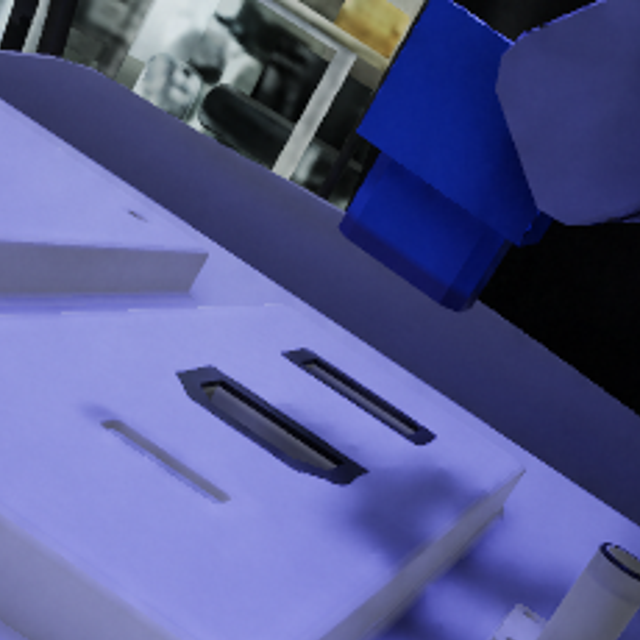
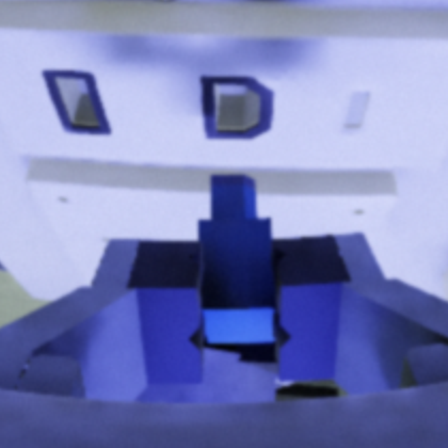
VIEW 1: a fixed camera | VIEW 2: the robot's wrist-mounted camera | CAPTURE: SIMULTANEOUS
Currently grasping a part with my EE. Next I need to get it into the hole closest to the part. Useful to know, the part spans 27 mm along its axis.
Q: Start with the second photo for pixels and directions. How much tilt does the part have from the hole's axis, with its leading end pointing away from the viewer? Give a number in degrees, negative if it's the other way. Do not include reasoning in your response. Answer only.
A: 2
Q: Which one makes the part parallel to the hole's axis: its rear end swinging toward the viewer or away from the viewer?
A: away
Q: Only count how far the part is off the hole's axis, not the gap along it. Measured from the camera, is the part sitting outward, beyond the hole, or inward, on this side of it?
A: Inward
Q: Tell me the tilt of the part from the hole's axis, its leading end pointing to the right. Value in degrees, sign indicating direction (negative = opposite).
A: -4
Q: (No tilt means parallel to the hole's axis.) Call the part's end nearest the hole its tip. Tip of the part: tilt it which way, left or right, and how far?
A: 4° to the right
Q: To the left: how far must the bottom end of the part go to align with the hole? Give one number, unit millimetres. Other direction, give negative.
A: 0.2
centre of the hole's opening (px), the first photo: (267, 425)
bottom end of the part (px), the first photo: (402, 270)
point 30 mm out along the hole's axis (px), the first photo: (396, 203)
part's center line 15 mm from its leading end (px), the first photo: (472, 154)
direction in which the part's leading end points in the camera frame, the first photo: [-0.54, 0.78, 0.32]
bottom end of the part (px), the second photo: (234, 196)
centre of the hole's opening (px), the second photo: (237, 110)
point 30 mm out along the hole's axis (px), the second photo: (231, 232)
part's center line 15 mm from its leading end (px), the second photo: (236, 266)
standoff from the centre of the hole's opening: 24.2 mm
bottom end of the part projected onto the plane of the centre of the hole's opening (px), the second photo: (238, 98)
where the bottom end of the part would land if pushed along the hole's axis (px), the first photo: (298, 447)
